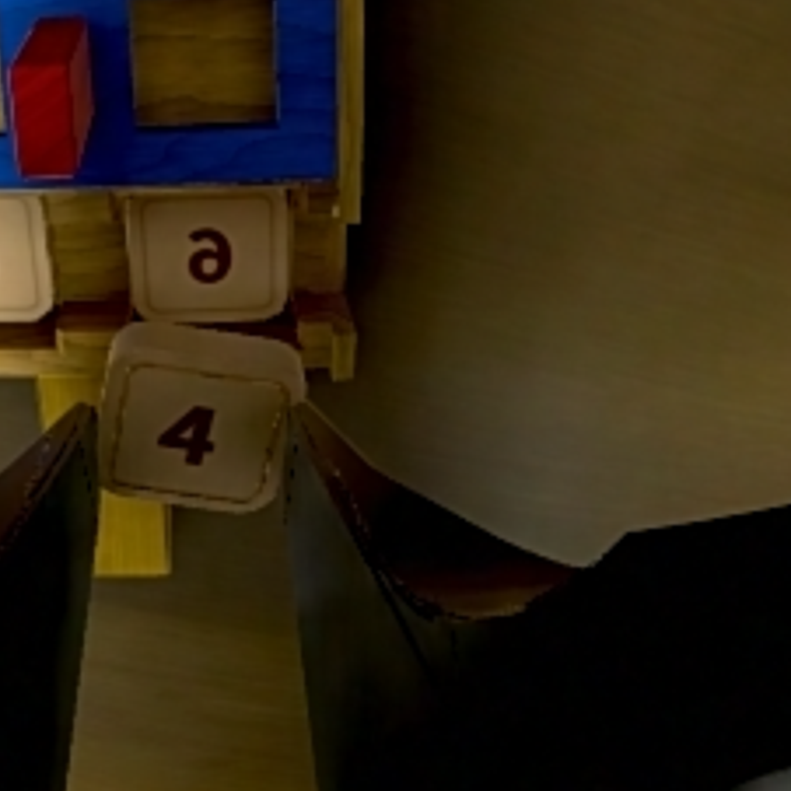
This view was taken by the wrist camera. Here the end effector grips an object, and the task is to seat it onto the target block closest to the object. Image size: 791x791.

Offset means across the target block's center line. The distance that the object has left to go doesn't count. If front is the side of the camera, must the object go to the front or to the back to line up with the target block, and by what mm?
To the front, 8.4 mm.

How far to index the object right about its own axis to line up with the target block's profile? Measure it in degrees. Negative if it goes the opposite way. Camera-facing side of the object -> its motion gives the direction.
-13

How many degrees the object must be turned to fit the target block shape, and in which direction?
13° counterclockwise

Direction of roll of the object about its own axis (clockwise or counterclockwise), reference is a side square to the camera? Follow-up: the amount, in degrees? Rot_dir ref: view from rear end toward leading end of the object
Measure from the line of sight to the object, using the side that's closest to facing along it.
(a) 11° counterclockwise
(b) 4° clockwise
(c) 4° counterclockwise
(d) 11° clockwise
d

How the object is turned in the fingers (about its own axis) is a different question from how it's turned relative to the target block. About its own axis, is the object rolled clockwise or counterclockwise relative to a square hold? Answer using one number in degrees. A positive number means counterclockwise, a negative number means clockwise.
-12

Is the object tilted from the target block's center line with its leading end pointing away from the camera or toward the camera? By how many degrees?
1° away

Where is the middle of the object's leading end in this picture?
(195, 406)

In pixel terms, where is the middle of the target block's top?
(208, 255)

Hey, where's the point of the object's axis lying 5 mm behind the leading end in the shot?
(195, 426)

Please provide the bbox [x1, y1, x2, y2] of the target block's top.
[121, 177, 289, 327]

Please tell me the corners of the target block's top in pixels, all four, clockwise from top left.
(121, 184), (289, 177), (289, 321), (132, 327)

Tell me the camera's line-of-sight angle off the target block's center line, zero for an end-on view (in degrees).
28

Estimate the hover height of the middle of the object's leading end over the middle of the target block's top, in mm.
32.4

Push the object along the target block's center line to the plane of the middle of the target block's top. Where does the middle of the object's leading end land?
(194, 297)

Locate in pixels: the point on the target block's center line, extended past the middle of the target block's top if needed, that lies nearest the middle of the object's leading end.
(212, 359)

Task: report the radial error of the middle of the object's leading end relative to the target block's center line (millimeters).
8.8
